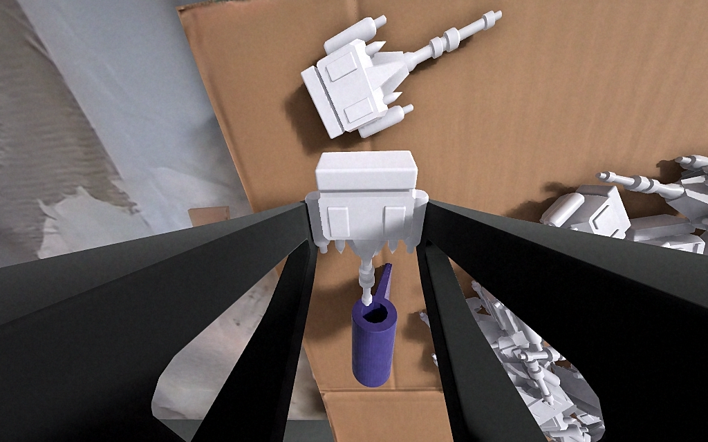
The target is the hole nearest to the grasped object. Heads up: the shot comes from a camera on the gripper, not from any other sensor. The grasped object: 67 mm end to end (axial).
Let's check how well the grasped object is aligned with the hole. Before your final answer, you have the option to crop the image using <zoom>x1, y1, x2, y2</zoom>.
<zoom>310, 230, 420, 340</zoom>
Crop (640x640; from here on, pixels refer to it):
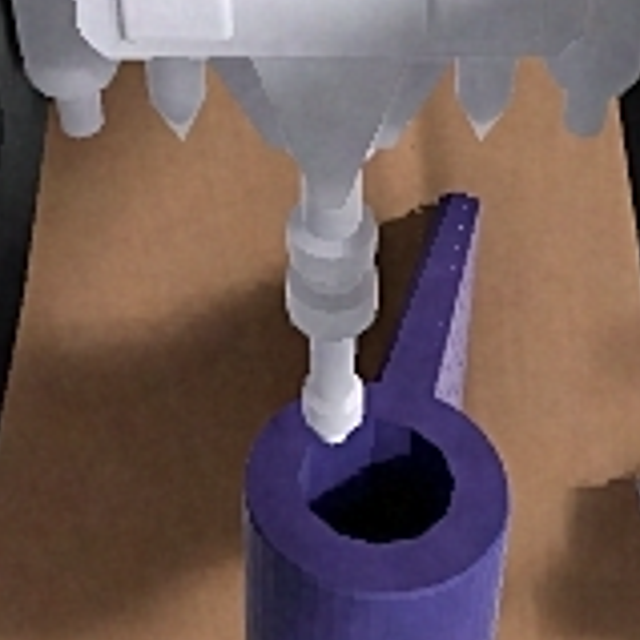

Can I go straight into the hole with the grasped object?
No. Tilt the grasped object's rear end 10° away from the camera, pivoting on its leading end. Shift the grasped object 3.4 mm right. Then slide it straight in.
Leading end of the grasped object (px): (333, 430)
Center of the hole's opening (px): (376, 478)
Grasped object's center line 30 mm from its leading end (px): (330, 140)
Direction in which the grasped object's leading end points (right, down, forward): [0.04, 0.80, 0.60]
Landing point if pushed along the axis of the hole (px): (331, 472)
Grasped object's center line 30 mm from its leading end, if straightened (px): (345, 89)
